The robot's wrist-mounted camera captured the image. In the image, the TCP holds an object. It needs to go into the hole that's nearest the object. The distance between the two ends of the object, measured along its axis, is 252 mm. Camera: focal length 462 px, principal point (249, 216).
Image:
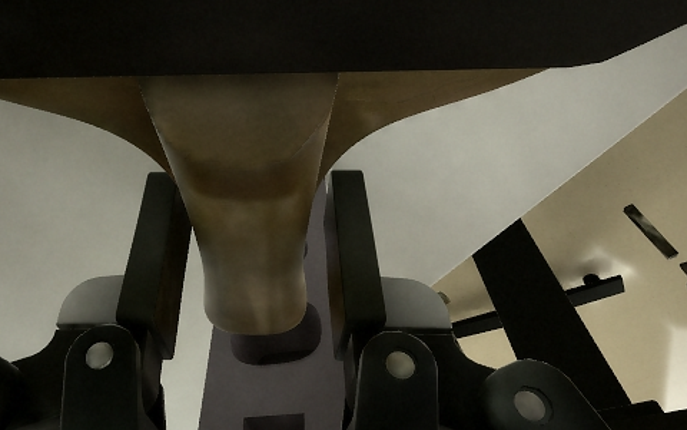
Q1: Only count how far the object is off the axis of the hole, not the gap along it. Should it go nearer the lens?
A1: No
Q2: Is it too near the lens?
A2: Yes
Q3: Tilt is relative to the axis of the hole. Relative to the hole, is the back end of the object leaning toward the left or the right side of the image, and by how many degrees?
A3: Toward the right side, 6 degrees
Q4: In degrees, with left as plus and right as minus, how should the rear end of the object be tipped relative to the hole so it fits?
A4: +6°
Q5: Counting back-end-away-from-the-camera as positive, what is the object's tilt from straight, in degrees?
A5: -24 degrees
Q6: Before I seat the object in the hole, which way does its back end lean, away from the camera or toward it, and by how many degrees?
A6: Toward the camera, by 24 degrees.
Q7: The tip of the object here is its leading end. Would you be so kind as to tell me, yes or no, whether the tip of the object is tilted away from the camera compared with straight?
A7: Yes
